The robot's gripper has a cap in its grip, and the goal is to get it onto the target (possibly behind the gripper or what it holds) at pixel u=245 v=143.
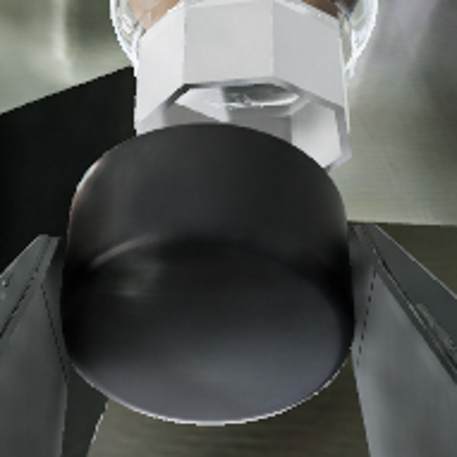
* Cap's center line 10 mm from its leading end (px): (206, 281)
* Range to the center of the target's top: 16.5 cm
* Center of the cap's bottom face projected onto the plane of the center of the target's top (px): (208, 141)
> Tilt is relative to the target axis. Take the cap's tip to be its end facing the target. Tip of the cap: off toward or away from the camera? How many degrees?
Away, 14°
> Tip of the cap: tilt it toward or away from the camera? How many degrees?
Toward, 14°
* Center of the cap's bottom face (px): (207, 224)
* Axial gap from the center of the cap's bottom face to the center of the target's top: 13 mm
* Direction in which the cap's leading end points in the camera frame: [0.05, -0.61, 0.79]
